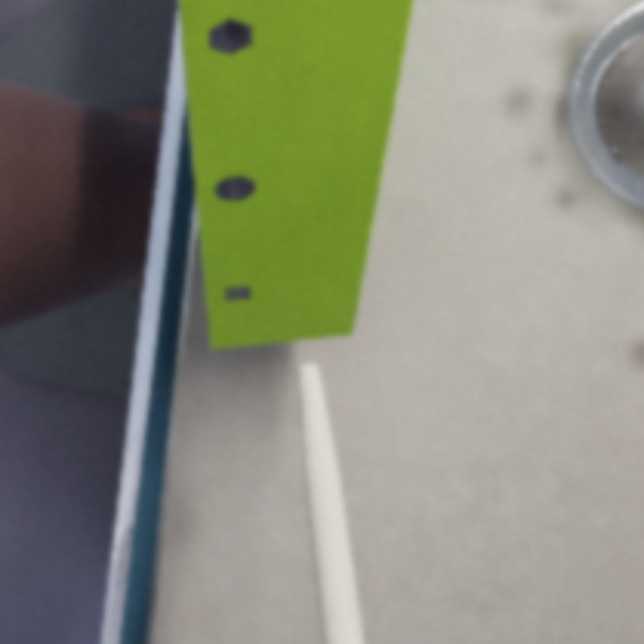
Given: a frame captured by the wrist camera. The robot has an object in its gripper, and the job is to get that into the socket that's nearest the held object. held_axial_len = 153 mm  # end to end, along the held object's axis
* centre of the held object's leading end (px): x=307, y=368
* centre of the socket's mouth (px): x=235, y=188
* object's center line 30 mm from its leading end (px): x=332, y=562
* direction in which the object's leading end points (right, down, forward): [-0.04, -0.65, 0.76]
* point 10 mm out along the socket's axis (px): x=242, y=241
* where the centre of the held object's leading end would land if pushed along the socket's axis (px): x=281, y=215

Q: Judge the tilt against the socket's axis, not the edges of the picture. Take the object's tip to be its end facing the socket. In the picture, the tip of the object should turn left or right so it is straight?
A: left

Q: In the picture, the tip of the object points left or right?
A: right

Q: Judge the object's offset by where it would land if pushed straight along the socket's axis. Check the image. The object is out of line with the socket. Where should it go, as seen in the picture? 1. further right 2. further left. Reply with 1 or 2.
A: 2

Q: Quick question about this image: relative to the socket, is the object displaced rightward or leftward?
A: It's displaced rightward.

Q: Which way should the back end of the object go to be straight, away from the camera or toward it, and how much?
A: Away from the camera, 13 degrees.

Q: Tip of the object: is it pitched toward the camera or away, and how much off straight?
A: Away, 13°

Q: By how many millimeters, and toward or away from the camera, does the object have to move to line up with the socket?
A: 9.3 mm toward the camera.
